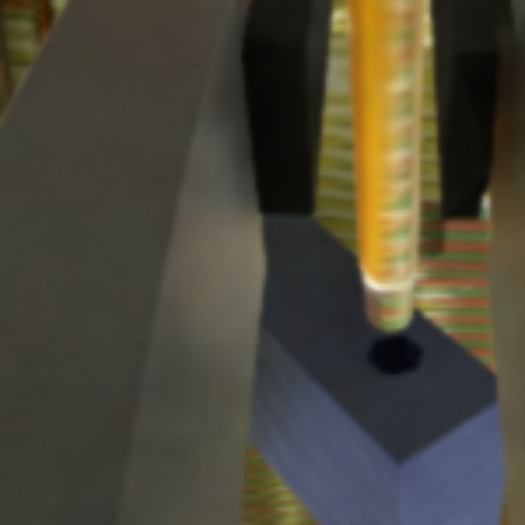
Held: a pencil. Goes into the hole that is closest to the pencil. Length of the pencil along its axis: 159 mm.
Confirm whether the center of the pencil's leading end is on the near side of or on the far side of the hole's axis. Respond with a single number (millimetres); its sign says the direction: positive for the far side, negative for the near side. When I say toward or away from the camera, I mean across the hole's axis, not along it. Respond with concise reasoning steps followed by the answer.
Leading end at [389, 314], hole at [395, 354]
Gap along the axis ≈ 11.5 mm
Pushed straight in, it lands at [390, 364]
Its miss has a component of 9.9 px to the near side
Scale that way ≈ 4.68 px/mm
Offset = 9.9 / 4.68 = 2.1 mm
Answer: -2.1

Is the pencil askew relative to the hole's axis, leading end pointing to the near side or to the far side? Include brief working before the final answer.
Leading end at [389, 314]
50 mm back along its center line: [386, 68]
If it were straight, that would be at [387, 14]
The difference has a component of 45.6 px to the near side
At about 4.25 px/mm, that's 45.6 / 4.25 = 10.7 mm
Its rear end leans asin(10.7 / 50) = 12° that way, so its leading end points to the far side
Answer: Far side
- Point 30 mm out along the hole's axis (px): [393, 211]
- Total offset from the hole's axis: 2.2 mm
